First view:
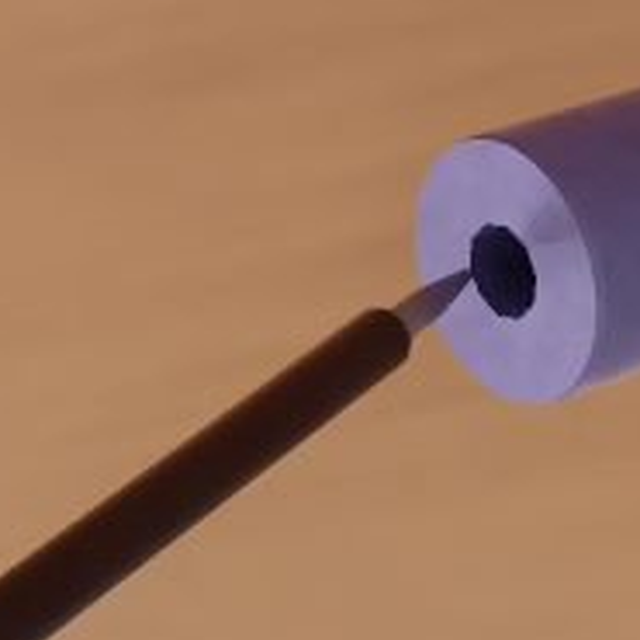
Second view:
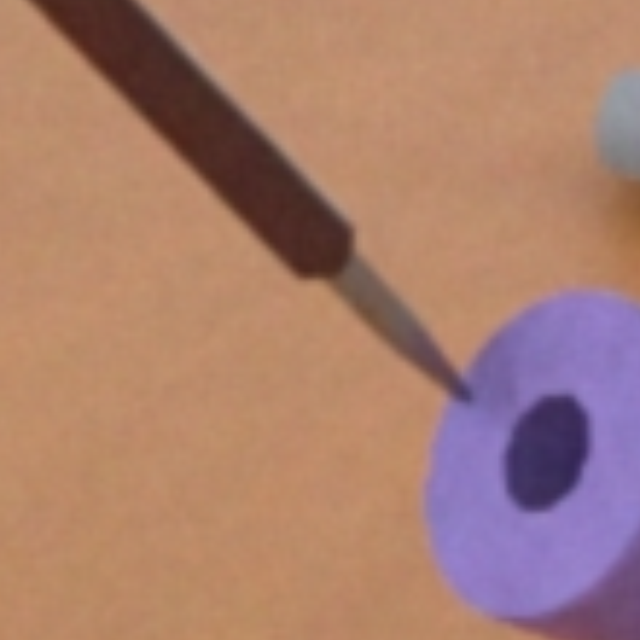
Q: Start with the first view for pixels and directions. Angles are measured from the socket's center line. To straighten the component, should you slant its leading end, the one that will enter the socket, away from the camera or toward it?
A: toward
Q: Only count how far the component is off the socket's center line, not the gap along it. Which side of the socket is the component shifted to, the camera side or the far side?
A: The camera side, 2 mm.
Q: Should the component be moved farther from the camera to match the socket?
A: Yes
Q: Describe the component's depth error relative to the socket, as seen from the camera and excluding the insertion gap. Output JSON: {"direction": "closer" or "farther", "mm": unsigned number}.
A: {"direction": "closer", "mm": 2}
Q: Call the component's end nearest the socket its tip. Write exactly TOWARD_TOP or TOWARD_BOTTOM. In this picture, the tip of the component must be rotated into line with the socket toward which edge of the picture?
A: TOWARD_BOTTOM
